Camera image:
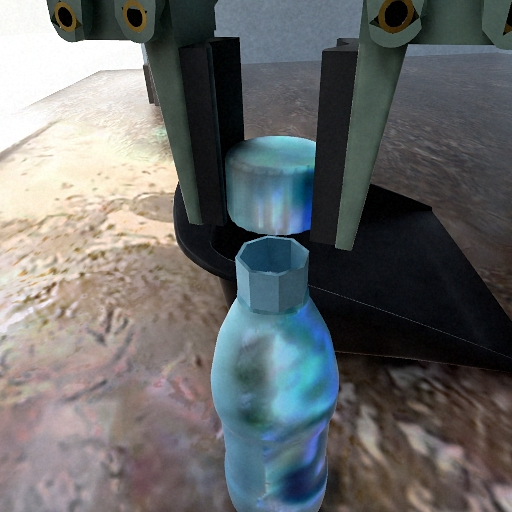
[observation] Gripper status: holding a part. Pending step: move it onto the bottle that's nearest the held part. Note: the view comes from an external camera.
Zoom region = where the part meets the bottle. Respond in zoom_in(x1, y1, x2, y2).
zoom_in(170, 110, 380, 320)
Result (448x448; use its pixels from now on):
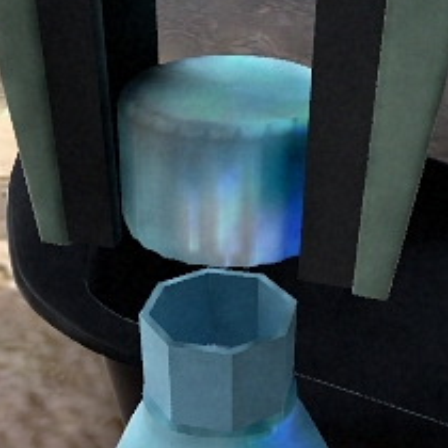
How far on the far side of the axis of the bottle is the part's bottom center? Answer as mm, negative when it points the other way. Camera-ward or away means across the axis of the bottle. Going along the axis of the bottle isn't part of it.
-2.4
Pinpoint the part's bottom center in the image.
[227, 214]
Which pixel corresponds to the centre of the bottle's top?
[218, 307]
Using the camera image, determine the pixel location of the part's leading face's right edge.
[332, 214]
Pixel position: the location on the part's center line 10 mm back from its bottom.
[228, 152]
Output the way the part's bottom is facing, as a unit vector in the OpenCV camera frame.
[0.02, 0.82, 0.57]
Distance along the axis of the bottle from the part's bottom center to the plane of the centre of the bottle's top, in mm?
18.7 mm
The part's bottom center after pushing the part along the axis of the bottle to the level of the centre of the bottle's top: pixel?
[227, 315]
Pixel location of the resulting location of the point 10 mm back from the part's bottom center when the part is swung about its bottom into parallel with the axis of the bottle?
[227, 152]
